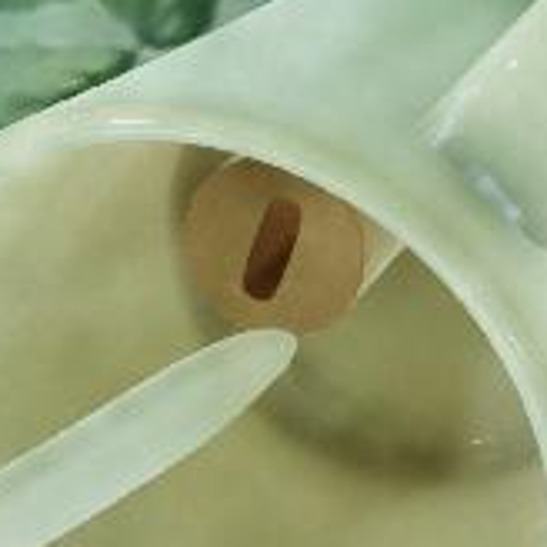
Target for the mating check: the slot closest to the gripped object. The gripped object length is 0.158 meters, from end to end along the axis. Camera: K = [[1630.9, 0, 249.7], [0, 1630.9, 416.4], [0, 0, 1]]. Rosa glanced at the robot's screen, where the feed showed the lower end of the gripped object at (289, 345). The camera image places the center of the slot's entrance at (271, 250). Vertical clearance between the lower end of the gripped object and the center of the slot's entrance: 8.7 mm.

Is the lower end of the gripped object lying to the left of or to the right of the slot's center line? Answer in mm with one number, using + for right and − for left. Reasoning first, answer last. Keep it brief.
Leading end at (289, 345), slot at (271, 250)
Gap along the axis ≈ 8.7 mm
Pushed straight in, it lands at (312, 320)
Its miss has a component of 42.4 px right
Scale that way ≈ 7.82 px/mm
Offset = 42.4 / 7.82 = 5.4 mm
Answer: 5.4
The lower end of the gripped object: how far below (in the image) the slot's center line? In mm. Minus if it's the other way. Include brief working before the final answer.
Leading end at (289, 345), slot at (271, 250)
Gap along the axis ≈ 8.7 mm
Pushed straight in, it lands at (312, 320)
Its miss has a component of 64.7 px toward the bottom of the picture
Scale that way ≈ 7.72 px/mm
Offset = 64.7 / 7.72 = 8.4 mm
Answer: 8.4
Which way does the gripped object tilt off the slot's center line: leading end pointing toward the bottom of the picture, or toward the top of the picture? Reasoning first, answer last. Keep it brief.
Leading end at (289, 345)
50 mm back along its center line: (83, 465)
If it were straight, that would be at (110, 539)
The difference has a component of 67.4 px toward the top of the picture
At about 9.71 px/mm, that's 67.4 / 9.71 = 6.9 mm
Its back end leans asin(6.9 / 50) = 8° that way, so its leading end points toward the bottom of the picture
Answer: down
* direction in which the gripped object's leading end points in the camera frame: [0.39, -0.26, 0.88]
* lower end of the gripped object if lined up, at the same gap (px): (246, 273)
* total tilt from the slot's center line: 9°
